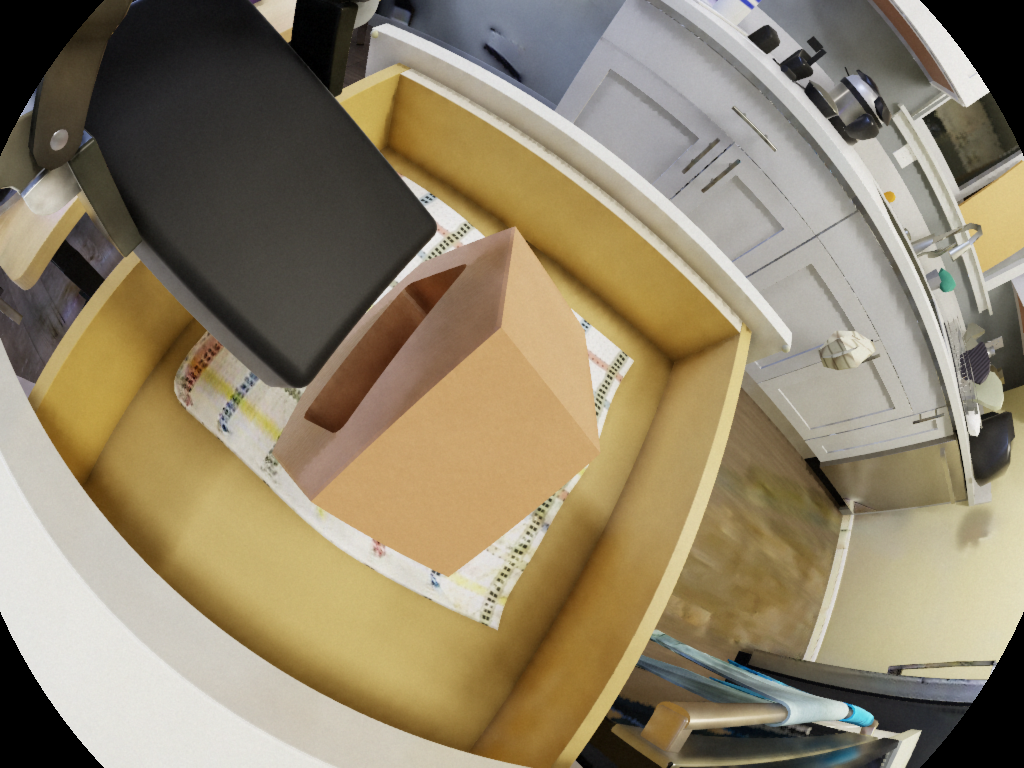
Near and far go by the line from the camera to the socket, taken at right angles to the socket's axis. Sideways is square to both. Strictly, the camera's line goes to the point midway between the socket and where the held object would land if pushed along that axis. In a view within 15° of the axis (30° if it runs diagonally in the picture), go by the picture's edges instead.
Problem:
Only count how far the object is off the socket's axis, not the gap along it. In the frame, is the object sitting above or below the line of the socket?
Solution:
Above

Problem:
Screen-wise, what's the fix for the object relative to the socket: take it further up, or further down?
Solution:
Take it further down on the screen.

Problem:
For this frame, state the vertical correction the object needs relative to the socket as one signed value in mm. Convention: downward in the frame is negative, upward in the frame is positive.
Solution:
-1.6 mm
